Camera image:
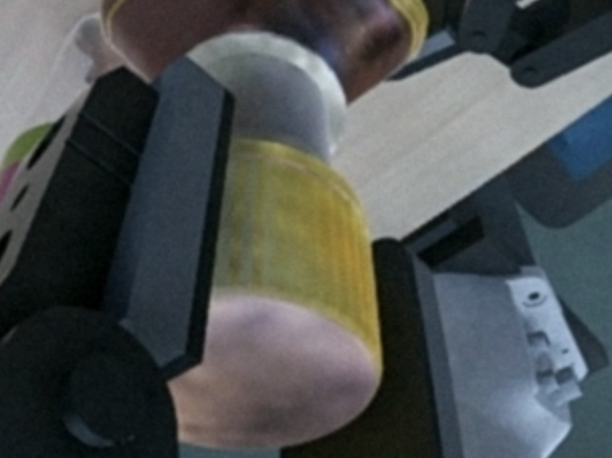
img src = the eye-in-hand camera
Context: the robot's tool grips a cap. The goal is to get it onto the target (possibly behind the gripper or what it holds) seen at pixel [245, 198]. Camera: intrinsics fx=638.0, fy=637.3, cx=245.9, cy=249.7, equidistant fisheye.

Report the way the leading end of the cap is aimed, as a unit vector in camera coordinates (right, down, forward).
[0.04, -0.72, 0.70]

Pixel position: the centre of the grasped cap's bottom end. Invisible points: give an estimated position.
(242, 239)

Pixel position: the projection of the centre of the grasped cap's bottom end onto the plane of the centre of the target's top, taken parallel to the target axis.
(247, 177)

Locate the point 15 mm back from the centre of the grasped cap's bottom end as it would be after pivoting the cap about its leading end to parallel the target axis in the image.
(234, 334)

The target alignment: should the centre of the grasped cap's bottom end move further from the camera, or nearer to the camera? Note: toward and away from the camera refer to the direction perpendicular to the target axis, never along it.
Further

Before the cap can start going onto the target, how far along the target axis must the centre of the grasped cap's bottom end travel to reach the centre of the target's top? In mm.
12.4 mm

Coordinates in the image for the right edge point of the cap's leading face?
(365, 249)

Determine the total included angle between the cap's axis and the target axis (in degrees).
1
